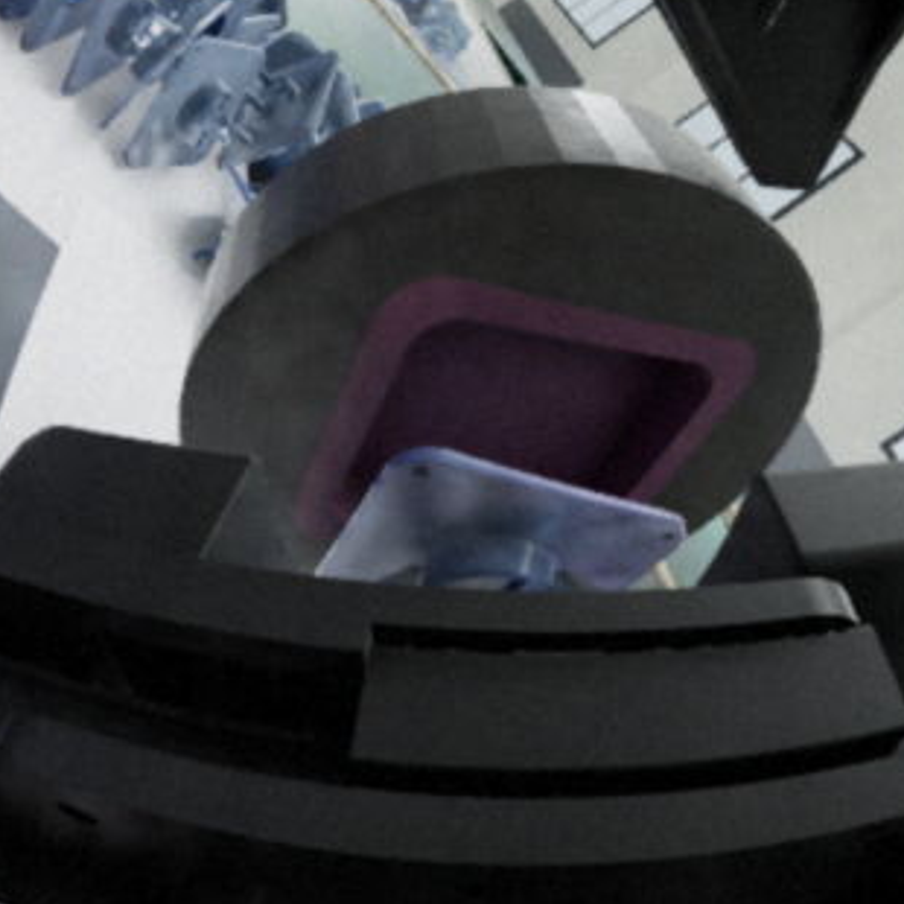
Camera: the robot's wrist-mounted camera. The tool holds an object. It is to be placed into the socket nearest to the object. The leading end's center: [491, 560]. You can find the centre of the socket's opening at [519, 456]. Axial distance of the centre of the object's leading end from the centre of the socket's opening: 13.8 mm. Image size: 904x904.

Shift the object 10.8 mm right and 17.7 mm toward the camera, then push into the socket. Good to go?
Not yet. Tilt the object's tail end 9.9 deg right and 2.5 deg away from the camera, pivoting on its leading end. Turn it 2.3 deg counterclockwise, as seen from its tail end. Then make that move, and push it straight in.
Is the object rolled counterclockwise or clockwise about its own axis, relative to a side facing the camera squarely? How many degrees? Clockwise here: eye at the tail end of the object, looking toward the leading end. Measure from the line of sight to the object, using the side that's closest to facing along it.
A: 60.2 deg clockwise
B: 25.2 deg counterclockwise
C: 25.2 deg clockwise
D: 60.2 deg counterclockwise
C
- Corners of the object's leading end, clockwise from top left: [405, 432], [701, 515], [549, 641], [307, 582]
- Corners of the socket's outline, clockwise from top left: [425, 308], [729, 368], [581, 549], [323, 523]
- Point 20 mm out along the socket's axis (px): [539, 533]
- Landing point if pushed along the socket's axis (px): [481, 510]
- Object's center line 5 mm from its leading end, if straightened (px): [495, 579]
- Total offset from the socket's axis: 20.8 mm
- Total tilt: 10.2 deg
